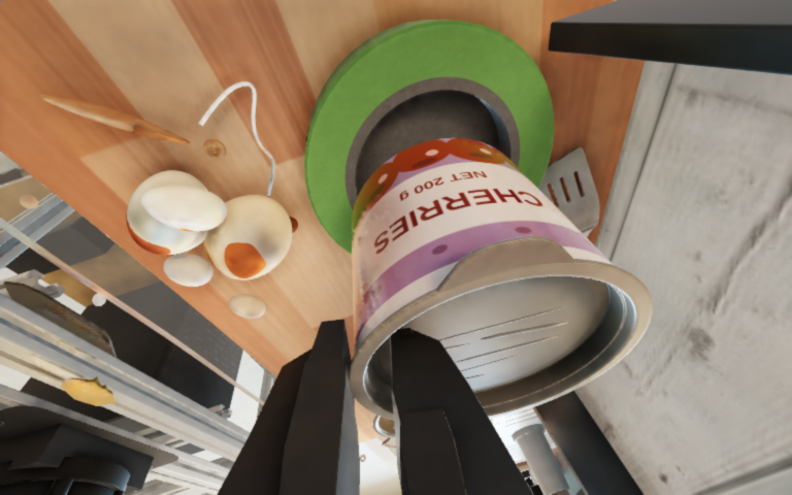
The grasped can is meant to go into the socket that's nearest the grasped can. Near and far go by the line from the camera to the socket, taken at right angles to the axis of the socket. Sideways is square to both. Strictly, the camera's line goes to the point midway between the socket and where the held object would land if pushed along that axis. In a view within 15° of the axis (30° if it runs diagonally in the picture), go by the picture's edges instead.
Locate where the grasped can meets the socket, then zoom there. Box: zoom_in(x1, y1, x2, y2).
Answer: zoom_in(190, 0, 640, 450)
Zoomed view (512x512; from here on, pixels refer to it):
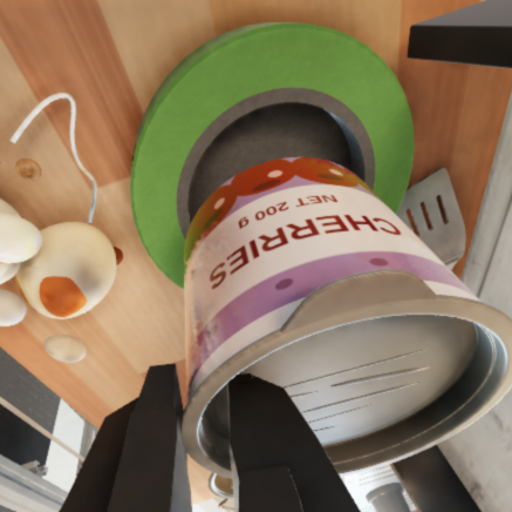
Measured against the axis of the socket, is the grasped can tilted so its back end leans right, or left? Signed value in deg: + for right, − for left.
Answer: -4
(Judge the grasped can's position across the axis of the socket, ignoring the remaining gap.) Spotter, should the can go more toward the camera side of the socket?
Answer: Yes
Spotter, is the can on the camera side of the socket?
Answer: No
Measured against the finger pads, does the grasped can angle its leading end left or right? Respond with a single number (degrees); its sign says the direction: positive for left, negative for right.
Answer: -1
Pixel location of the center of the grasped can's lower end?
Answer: (282, 255)
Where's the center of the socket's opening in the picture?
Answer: (278, 203)
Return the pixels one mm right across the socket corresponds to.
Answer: 2.8
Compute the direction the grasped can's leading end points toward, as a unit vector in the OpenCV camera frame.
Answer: [-0.12, -0.65, 0.75]
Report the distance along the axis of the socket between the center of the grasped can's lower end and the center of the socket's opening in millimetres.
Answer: 23.9 mm
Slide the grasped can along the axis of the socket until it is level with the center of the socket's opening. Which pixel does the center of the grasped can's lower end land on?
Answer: (263, 220)
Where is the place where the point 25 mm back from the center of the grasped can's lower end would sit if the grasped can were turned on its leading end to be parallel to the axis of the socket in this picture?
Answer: (312, 309)
